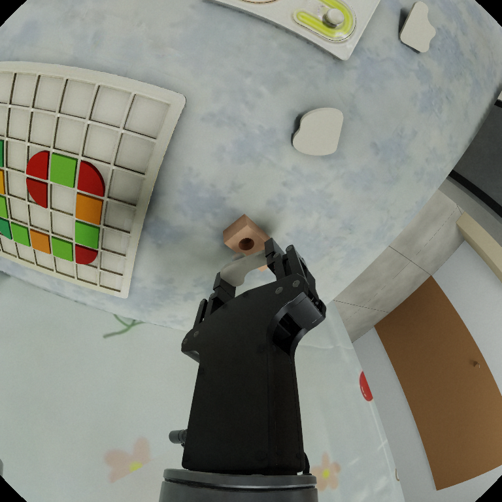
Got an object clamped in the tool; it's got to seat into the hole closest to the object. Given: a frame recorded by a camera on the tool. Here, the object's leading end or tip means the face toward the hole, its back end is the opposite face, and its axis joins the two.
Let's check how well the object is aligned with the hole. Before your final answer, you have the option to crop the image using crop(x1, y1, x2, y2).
crop(180, 200, 280, 300)
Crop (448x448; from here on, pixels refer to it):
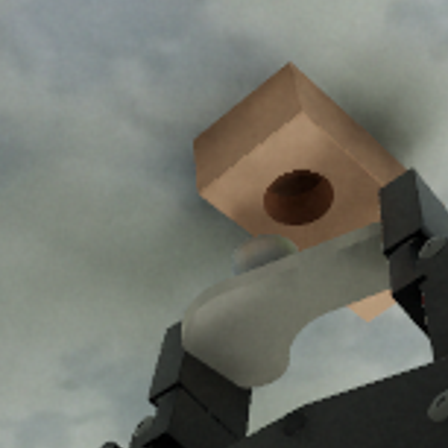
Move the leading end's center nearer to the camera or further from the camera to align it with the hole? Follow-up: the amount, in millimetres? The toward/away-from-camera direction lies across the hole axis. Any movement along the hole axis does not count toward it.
3.3 mm further
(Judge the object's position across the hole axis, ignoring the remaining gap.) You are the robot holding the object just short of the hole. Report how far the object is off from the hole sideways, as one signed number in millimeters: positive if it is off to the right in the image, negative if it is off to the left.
-8.3 mm
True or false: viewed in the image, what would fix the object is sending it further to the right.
True
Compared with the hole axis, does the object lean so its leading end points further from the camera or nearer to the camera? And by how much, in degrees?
1° nearer
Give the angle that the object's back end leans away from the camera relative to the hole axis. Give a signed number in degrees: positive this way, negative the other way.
1
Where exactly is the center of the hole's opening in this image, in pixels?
(298, 198)
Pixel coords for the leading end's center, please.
(263, 250)
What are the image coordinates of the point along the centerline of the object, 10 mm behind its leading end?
(270, 289)
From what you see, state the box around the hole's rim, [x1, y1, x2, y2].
[263, 170, 334, 225]
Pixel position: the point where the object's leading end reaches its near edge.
(259, 229)
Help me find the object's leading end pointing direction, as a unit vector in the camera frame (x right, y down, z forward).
[-0.16, -0.66, 0.73]
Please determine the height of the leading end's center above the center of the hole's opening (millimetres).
16.3
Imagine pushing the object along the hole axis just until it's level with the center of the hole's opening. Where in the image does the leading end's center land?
(254, 193)
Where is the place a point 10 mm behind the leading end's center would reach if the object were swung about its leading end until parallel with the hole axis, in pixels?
(270, 288)
